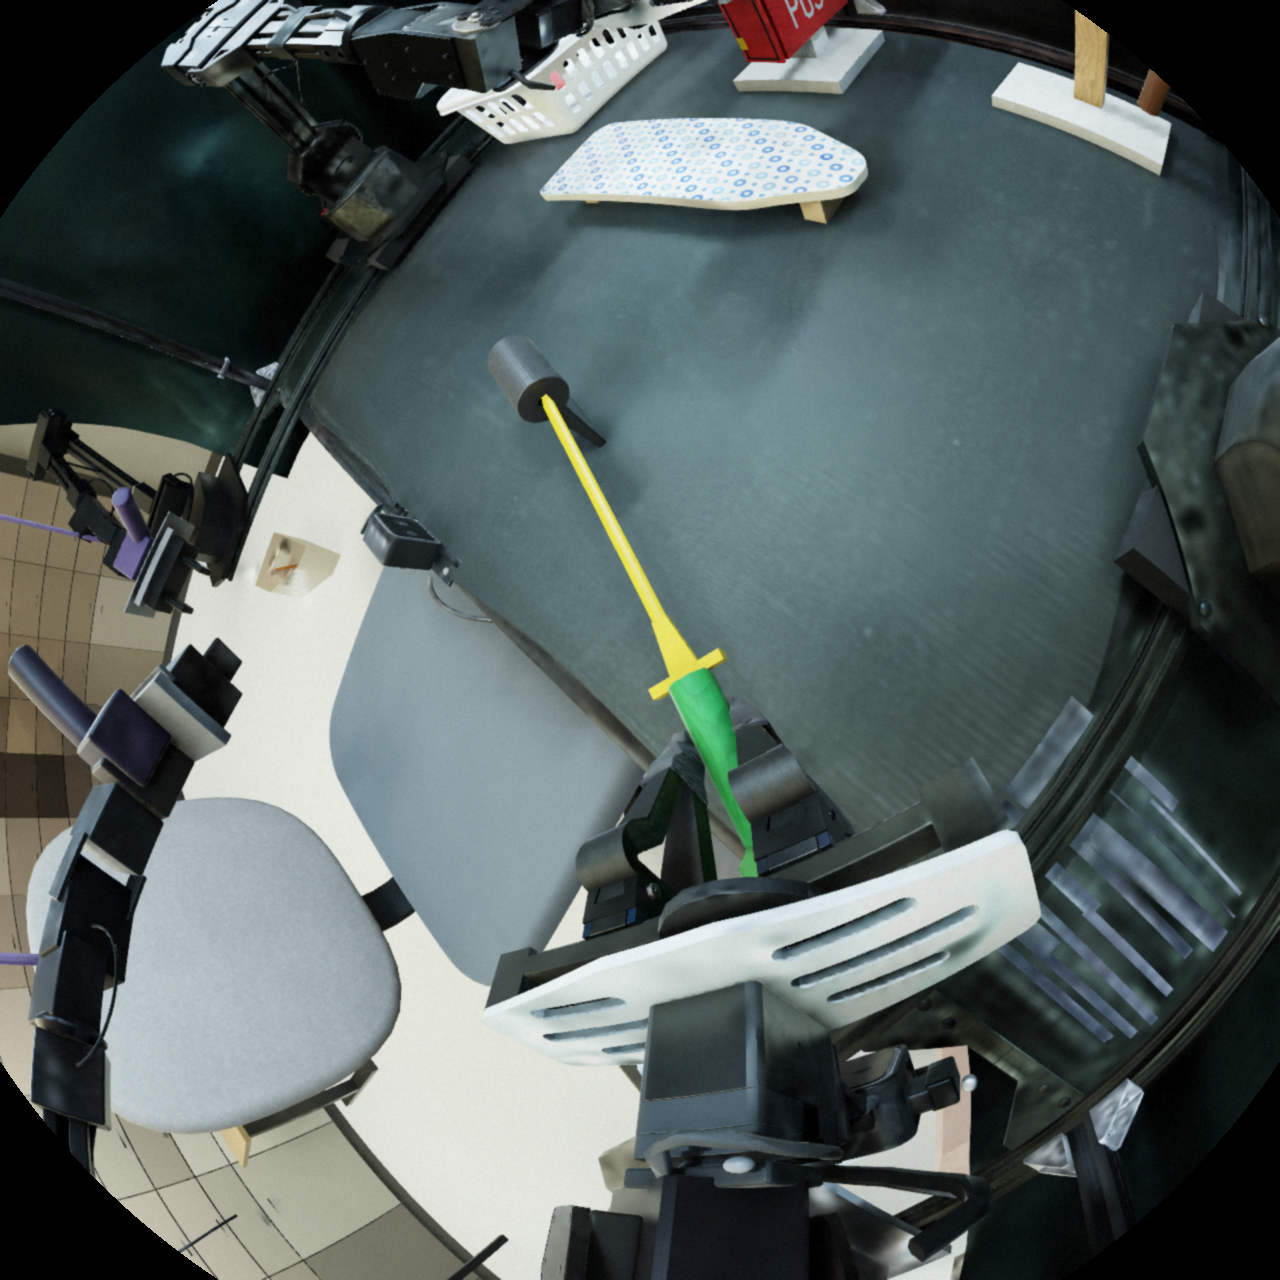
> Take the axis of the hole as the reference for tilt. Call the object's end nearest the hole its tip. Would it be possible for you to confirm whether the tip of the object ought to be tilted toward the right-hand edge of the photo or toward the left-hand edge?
It ought to be tilted toward the left-hand edge.
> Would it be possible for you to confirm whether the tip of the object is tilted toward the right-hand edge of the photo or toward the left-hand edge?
It is tilted toward the right-hand edge.
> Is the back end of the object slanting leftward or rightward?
It slants leftward.
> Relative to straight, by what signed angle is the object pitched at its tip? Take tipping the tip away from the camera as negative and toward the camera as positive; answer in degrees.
+2°
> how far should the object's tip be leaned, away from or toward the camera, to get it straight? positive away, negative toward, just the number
+2°
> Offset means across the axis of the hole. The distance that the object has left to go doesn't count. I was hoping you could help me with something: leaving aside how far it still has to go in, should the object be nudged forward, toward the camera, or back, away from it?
back
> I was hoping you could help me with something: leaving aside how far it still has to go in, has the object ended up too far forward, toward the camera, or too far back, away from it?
forward
